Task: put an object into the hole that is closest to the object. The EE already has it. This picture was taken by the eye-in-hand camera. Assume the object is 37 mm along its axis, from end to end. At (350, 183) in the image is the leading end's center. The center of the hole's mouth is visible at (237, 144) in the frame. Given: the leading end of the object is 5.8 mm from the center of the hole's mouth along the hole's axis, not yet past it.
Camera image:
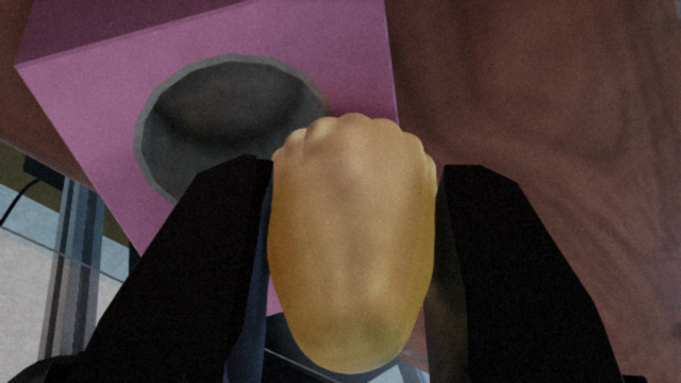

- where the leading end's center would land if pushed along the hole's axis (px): (342, 163)
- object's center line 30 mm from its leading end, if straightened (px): (402, 317)

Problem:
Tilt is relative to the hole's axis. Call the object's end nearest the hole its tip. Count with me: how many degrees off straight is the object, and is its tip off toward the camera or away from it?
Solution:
6.1 degrees, away from the camera.

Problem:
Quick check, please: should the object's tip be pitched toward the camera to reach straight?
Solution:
Yes
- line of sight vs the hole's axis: 37.6 deg

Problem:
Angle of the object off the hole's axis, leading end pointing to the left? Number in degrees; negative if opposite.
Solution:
-14.0

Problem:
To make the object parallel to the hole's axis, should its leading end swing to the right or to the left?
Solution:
left

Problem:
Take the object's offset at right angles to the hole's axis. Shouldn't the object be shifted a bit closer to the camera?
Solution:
Yes
